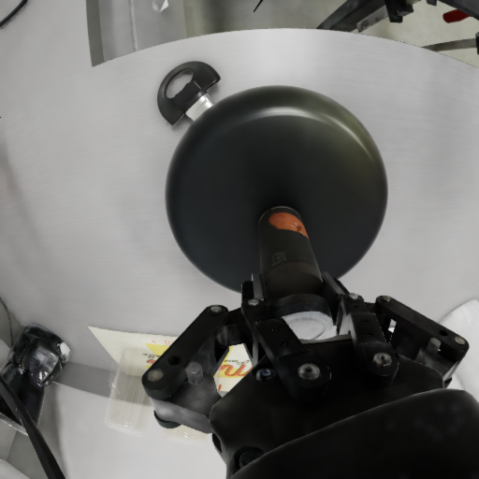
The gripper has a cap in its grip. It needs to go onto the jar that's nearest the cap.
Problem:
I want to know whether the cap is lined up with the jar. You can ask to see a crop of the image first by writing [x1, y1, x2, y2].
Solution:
[210, 250, 340, 380]
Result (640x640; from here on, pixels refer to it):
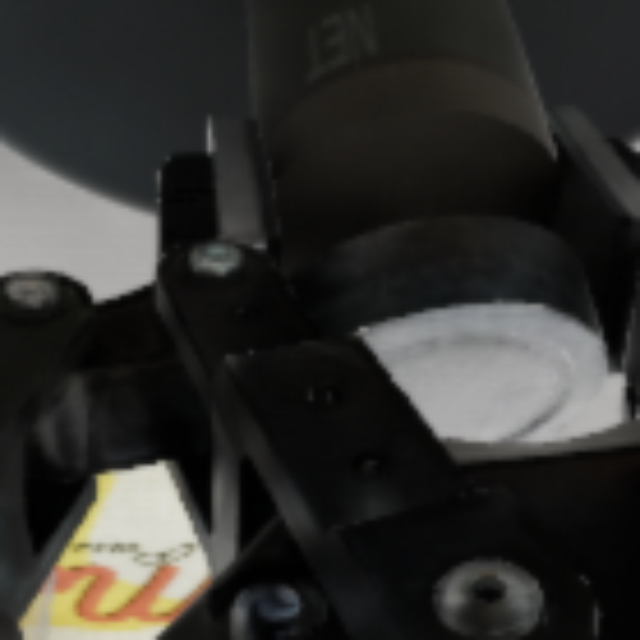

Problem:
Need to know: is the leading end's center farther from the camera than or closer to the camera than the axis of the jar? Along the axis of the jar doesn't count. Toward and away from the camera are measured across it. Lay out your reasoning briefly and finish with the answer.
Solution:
Leading end at (424, 316), jar at (415, 229)
Gap along the axis ≈ 11.6 mm
Pushed straight on, it lands at (412, 247)
Its miss has a component of 17.6 px farther from the camera
Scale that way ≈ 5.18 px/mm
Offset = 17.6 / 5.18 = 3.4 mm
Answer: farther

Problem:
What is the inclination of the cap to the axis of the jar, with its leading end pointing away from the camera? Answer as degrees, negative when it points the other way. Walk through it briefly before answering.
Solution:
If it were straight, the cap would be seen about 51° from end-on
It's seen about 58° from end-on
Its back end leans 58 - 51 = 7° farther from the camera, so its leading end points closer to the camera
Answer: -7

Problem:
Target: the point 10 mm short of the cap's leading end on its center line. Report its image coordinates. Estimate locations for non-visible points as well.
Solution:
(437, 385)

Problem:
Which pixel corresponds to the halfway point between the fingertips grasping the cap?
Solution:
(386, 170)

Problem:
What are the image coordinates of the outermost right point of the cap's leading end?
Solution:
(584, 280)

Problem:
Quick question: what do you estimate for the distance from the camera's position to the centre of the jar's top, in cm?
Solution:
15.7 cm

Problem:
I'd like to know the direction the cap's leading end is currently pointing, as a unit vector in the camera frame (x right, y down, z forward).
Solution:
[-0.02, -0.64, 0.77]

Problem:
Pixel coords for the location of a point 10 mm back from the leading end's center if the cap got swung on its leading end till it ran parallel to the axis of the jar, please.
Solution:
(435, 380)
